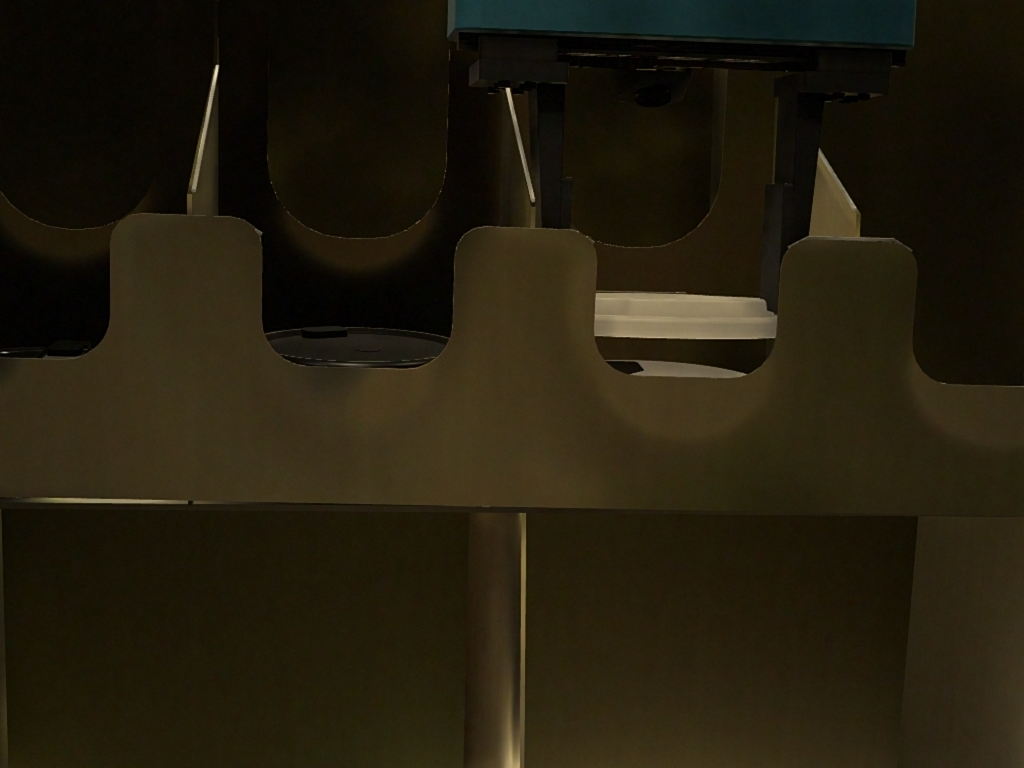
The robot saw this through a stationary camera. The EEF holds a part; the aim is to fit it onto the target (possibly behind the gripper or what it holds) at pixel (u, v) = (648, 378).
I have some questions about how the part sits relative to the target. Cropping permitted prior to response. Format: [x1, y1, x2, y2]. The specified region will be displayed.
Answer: [420, 210, 800, 590]
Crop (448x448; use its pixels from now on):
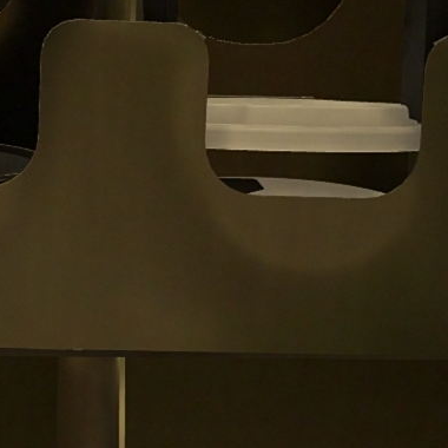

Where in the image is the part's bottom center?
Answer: (272, 144)

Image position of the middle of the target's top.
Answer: (268, 199)

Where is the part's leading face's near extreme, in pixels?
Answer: (272, 150)

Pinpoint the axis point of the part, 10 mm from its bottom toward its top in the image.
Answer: (273, 108)

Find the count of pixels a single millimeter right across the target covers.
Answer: 3.5

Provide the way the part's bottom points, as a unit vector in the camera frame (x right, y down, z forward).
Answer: [-0.02, 1.00, 0.07]

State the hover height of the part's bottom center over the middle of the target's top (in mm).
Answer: 16.5

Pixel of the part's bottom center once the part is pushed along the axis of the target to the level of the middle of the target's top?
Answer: (269, 201)

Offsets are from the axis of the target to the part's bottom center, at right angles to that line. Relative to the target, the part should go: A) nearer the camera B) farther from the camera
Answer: B

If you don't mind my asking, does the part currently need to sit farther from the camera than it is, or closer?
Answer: farther

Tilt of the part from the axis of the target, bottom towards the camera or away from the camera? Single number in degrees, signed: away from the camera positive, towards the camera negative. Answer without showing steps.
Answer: -6

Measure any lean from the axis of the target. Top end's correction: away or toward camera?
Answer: toward

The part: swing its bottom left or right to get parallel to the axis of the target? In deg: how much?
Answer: 1 degree left
